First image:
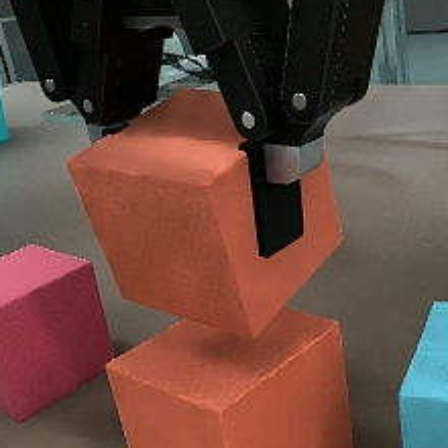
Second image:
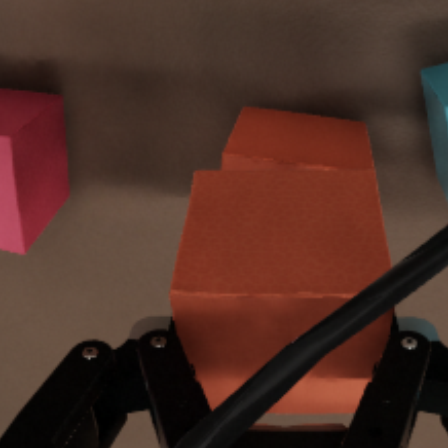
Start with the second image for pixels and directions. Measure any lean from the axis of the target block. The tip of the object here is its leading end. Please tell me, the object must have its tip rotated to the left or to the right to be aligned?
To the right.

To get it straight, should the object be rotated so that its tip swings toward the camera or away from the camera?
Away from the camera

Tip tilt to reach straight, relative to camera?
10° away from the camera.

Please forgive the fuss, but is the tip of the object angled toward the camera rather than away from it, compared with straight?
Yes

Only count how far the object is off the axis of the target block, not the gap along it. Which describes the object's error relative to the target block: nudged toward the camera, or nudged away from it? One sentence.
It's nudged toward the camera.

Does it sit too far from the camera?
No.

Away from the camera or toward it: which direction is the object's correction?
Away from the camera.

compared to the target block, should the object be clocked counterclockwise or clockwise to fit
clockwise

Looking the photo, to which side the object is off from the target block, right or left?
Left

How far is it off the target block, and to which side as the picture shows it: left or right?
2.0 mm to the left

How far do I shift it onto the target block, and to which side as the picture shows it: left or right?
2.0 mm to the right
